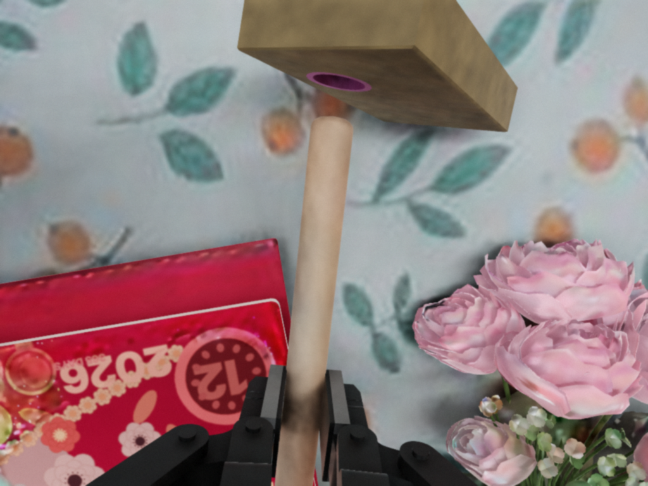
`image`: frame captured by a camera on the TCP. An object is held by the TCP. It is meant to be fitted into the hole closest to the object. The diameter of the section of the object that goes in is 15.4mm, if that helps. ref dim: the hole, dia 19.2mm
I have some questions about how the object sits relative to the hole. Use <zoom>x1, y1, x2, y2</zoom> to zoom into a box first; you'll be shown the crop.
<zoom>200, 40, 460, 300</zoom>
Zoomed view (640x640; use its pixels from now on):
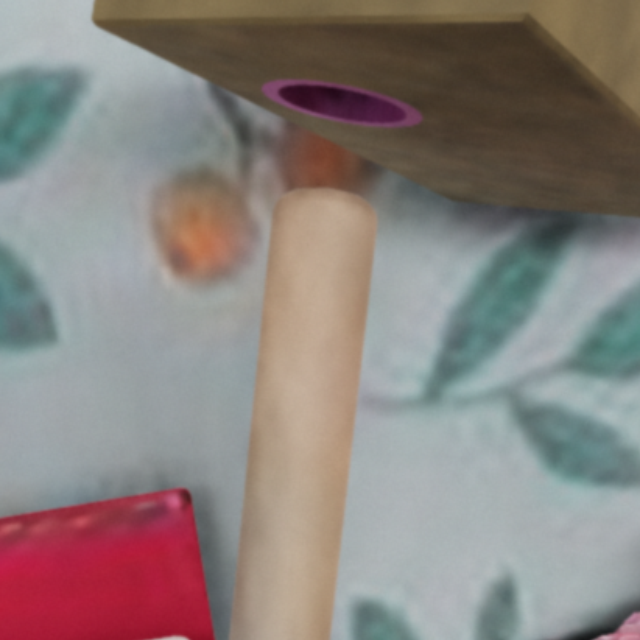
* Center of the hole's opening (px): [342, 104]
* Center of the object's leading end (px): [328, 187]
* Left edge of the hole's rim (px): [277, 92]
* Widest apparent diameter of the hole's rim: 131 px
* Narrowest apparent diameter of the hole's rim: 29 px
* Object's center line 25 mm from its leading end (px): [309, 360]
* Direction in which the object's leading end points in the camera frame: [0.11, -0.98, -0.14]
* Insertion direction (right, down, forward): [0.18, -0.98, -0.13]

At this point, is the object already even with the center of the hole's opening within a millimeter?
No
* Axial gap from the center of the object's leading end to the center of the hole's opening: 12.6 mm
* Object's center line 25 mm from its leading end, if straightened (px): [296, 358]
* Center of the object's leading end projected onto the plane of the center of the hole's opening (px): [344, 98]

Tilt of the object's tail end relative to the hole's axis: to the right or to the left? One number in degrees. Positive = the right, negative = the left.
4

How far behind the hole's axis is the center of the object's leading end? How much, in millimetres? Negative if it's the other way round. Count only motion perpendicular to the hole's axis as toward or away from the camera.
-3.9

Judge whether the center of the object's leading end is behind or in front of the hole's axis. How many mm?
3.9 mm in front

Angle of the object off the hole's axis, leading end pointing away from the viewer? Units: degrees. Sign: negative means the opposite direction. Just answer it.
-1

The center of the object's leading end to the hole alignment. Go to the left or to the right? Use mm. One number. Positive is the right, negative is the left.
-0.1
